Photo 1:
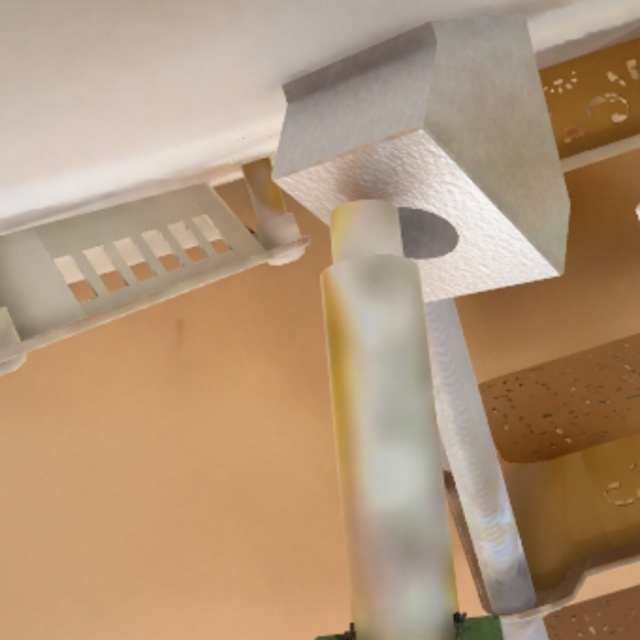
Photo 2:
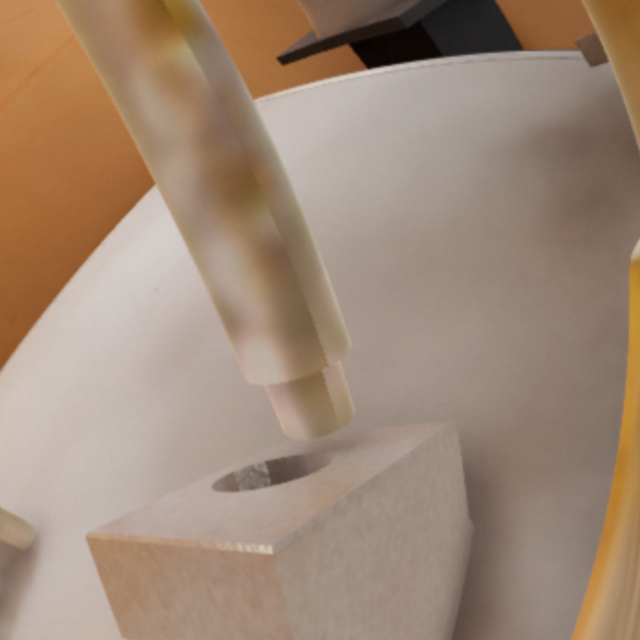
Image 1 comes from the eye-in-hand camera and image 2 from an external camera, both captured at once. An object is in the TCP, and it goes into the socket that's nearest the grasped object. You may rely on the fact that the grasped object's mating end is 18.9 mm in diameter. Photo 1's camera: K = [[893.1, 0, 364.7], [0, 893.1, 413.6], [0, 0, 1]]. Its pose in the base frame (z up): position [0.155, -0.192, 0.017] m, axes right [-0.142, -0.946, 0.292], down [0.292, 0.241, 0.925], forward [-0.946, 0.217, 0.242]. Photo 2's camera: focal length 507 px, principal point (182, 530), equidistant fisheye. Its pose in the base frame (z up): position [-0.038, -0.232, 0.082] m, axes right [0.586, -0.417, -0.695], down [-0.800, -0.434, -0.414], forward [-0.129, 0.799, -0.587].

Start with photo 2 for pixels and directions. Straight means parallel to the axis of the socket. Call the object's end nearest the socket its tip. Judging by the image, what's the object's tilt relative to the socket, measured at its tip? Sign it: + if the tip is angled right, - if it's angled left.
6°

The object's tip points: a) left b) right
b

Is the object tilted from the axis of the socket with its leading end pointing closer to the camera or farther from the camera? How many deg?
Farther, 17°

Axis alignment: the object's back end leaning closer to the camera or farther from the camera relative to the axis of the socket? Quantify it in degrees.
Closer, 17°

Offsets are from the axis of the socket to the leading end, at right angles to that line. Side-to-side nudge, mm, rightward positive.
-9.9 mm

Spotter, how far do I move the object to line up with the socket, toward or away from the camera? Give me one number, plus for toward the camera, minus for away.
+12.2 mm

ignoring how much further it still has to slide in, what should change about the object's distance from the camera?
make it closer
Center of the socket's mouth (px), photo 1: (411, 234)
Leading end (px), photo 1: (363, 213)
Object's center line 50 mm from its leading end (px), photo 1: (389, 469)
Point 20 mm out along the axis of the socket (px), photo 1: (397, 320)
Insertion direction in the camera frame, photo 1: [0.16, -0.93, 0.34]
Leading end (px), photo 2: (319, 420)
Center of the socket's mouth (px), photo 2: (271, 471)
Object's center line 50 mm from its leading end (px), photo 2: (207, 149)
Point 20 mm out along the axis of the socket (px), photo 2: (238, 348)
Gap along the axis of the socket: 4.6 mm
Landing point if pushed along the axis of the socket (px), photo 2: (324, 445)
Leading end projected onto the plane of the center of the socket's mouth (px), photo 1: (367, 193)
